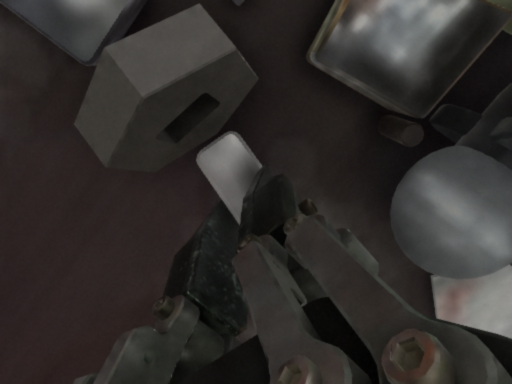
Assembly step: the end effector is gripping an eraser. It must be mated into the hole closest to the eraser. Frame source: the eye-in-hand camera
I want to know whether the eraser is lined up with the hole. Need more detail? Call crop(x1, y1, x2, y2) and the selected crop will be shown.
crop(80, 60, 260, 240)
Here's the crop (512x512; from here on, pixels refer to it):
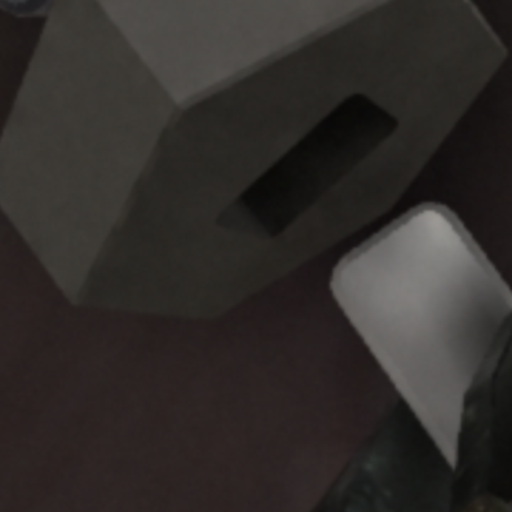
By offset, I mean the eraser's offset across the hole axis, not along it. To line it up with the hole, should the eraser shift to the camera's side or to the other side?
the camera's side
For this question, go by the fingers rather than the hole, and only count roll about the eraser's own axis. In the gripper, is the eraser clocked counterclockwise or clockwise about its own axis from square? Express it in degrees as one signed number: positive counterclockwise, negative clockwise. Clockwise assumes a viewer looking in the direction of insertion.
-21.4
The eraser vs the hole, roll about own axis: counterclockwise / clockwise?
Clockwise
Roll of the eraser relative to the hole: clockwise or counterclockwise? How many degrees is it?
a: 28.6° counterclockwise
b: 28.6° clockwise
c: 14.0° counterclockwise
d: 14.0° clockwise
d
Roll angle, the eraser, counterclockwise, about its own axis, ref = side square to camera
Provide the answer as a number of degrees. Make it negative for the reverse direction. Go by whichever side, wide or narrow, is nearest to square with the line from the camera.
-3.3
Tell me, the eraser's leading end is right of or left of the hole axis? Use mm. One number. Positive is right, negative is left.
+1.8
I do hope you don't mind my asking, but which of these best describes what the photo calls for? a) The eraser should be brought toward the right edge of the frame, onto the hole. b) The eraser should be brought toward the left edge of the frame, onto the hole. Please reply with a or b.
b
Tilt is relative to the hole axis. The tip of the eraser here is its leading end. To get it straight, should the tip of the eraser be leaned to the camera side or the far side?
Lean it 3.4° to the far side.
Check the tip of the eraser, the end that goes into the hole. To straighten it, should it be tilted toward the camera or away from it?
Away from it
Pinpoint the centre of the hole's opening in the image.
(310, 171)
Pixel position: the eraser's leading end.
(382, 240)
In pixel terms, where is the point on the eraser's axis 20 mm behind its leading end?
(468, 360)
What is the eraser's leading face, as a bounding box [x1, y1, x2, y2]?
[323, 191, 435, 285]
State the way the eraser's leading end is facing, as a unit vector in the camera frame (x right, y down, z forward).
[-0.58, -0.81, 0.08]
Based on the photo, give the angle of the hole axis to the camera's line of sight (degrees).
68.0°
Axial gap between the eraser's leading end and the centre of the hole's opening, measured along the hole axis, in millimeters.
8.2 mm
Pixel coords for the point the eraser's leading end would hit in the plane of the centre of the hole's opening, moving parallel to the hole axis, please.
(345, 194)
